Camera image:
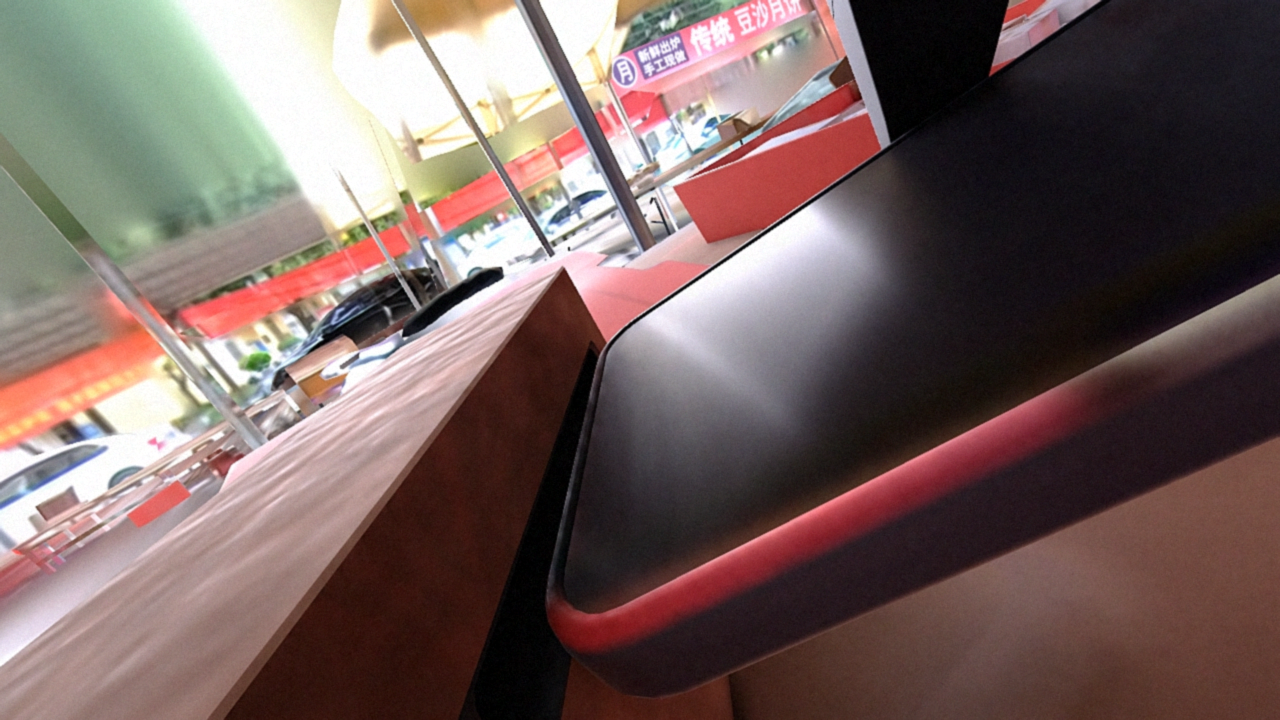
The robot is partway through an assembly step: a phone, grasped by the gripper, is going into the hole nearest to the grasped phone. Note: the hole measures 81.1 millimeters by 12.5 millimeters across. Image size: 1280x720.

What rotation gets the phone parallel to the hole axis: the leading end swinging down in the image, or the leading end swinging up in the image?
up

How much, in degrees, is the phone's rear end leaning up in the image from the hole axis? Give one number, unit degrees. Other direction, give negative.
+8

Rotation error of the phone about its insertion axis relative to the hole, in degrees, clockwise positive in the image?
-2

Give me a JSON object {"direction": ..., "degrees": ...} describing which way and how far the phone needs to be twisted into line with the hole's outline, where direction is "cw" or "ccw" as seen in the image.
{"direction": "cw", "degrees": 2}

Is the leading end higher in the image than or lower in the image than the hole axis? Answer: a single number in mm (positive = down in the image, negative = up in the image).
-1

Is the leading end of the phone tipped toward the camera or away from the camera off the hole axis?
away

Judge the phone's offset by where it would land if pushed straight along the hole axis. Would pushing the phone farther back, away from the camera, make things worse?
Yes

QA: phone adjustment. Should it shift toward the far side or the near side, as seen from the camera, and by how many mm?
Near side, 2 mm
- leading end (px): (594, 459)
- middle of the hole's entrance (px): (577, 472)
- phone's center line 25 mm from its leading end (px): (726, 379)
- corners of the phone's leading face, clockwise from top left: (594, 352), (623, 387), (593, 681), (527, 624)
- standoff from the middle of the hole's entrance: 3 mm
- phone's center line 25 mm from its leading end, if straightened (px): (738, 400)
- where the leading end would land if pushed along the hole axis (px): (579, 465)
